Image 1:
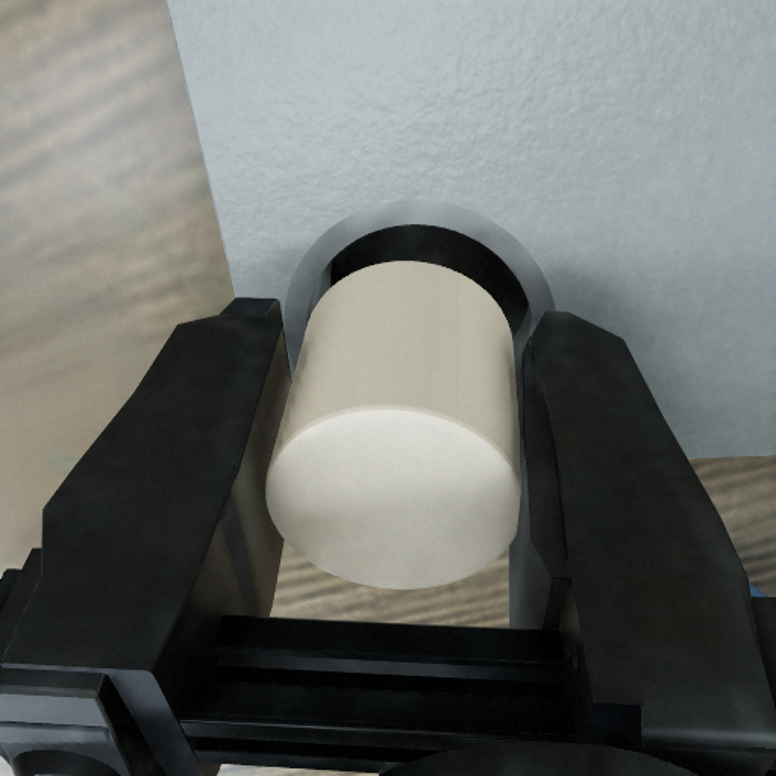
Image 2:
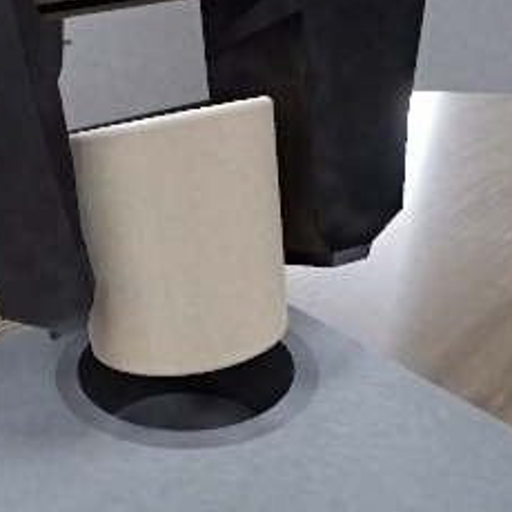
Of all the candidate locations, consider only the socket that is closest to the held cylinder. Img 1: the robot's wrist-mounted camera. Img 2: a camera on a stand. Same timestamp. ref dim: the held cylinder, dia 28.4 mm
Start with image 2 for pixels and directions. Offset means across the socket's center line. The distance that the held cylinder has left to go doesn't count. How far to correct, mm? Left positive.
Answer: 0.7 mm
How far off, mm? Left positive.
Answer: -0.7 mm
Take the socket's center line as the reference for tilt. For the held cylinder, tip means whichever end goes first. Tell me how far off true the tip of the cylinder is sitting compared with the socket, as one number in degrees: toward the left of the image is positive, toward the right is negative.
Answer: -7°
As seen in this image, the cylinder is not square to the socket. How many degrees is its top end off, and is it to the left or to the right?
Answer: 7 degrees, to the left
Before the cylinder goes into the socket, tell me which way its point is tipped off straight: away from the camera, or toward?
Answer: Toward
